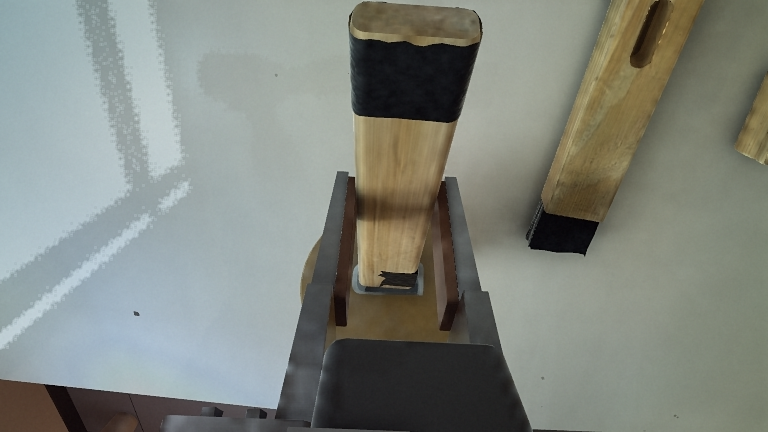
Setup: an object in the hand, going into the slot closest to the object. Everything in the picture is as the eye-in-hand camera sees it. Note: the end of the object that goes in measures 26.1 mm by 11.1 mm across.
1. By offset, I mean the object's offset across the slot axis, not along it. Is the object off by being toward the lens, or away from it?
Toward the lens, 1 mm.
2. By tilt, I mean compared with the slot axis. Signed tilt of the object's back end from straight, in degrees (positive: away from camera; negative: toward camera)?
-4°
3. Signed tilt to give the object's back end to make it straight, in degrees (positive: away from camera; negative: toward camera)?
+4°
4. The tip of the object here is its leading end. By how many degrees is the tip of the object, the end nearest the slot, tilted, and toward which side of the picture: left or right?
7° to the left
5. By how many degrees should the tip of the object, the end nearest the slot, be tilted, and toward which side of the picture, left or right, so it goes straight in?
7° to the right
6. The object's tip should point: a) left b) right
b
